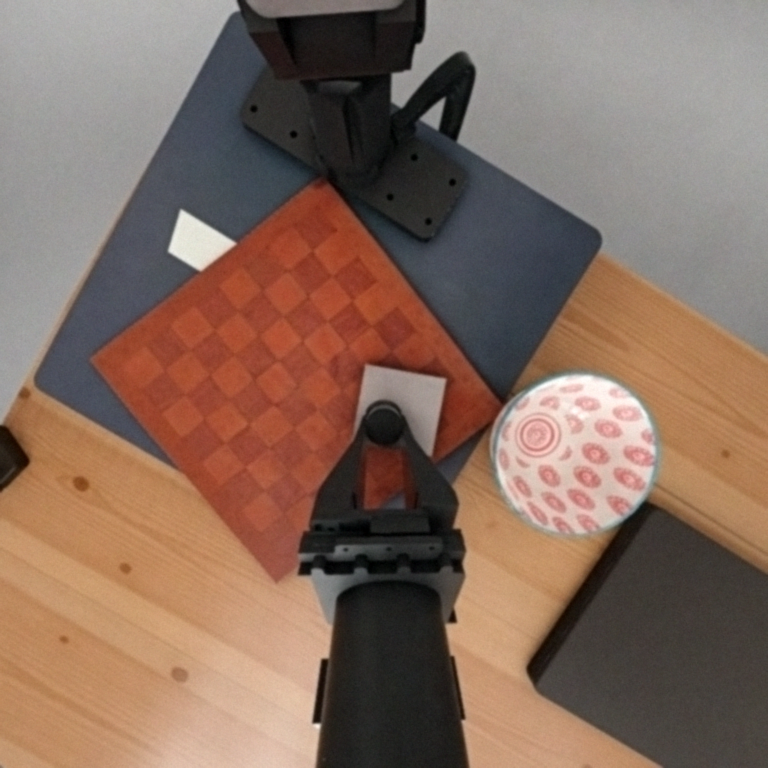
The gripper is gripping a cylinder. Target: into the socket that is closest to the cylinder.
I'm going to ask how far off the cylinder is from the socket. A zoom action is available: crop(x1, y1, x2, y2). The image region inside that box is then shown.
crop(340, 370, 440, 470)
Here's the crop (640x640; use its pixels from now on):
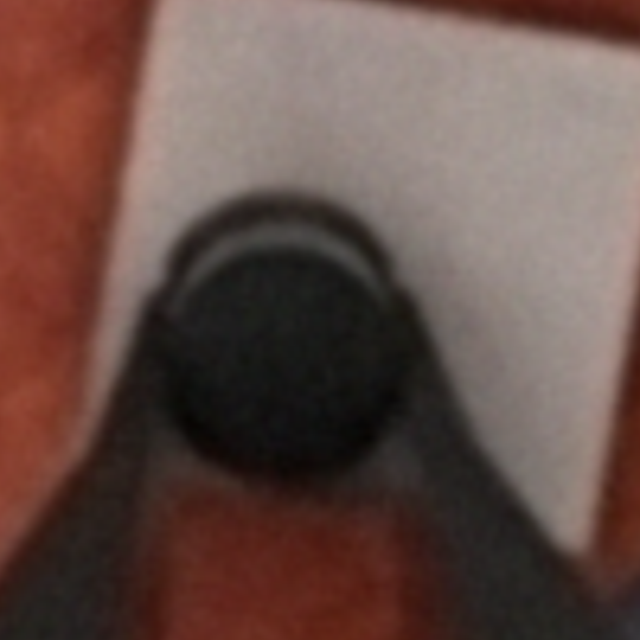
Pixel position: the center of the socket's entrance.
(278, 313)
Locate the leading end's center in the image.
(280, 330)
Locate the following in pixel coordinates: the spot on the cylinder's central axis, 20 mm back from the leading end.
(281, 363)
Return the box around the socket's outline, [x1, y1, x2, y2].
[155, 190, 401, 434]
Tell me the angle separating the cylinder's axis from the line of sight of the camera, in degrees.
11 degrees
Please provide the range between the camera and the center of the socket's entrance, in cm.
20.3 cm
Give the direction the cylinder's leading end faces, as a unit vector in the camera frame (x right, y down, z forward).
[0.00, -0.04, 1.00]
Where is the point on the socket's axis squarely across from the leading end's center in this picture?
(278, 316)
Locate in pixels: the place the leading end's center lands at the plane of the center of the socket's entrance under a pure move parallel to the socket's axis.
(280, 327)
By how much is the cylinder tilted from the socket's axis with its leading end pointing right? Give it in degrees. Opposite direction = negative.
0
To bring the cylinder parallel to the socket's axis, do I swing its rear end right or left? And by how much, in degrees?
0 degrees
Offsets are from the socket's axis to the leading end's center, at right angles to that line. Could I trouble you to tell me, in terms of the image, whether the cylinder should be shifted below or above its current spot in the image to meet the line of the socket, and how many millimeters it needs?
Above, 1.9 mm
